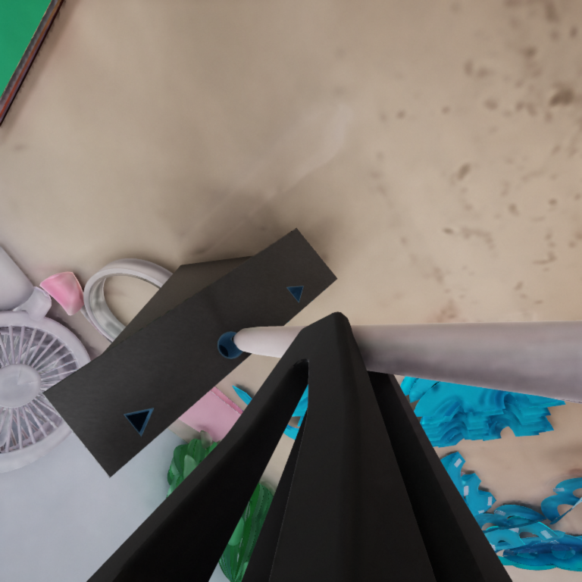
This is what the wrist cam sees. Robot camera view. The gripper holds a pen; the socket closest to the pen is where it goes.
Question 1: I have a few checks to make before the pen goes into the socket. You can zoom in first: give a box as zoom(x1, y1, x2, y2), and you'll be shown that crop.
zoom(220, 270, 320, 370)
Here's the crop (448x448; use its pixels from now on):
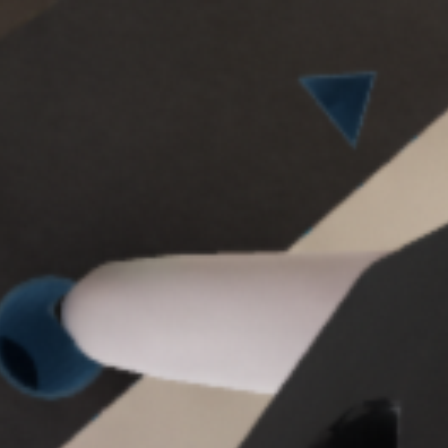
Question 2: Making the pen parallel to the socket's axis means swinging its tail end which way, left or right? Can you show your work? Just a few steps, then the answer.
Leading end at [53, 309]
50 mm back along its center line: [297, 323]
If it were straight, that would be at [230, 163]
The difference has a component of 78.7 px right
At about 12.45 px/mm, that's 78.7 / 12.45 = 6.3 mm
Its tail end leans asin(6.3 / 50) = 7° that way, so its leading end points left
Answer: left
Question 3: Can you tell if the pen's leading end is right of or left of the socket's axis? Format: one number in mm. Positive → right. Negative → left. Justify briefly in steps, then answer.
Leading end at [53, 309], socket at [51, 336]
Gap along the axis ≈ 1.8 mm
Pushed straight in, it lands at [48, 312]
Its miss has a component of 4.3 px left
Scale that way ≈ 9.41 px/mm
Offset = 4.3 / 9.41 = 0.5 mm
Answer: -0.5
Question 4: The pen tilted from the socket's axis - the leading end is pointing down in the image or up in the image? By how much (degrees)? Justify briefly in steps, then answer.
Leading end at [53, 309]
50 mm back along its center line: [297, 323]
If it were straight, that would be at [230, 163]
The difference has a component of 143.9 px down in the image
At about 12.92 px/mm, that's 143.9 / 12.92 = 11.1 mm
Its tail end leans asin(11.1 / 50) = 13° that way, so its leading end points up in the image
Answer: up, 13°
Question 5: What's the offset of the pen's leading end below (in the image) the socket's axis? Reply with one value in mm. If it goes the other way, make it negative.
-2.5
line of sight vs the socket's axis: 19°
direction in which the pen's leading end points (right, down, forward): [-0.52, 0.10, 0.85]
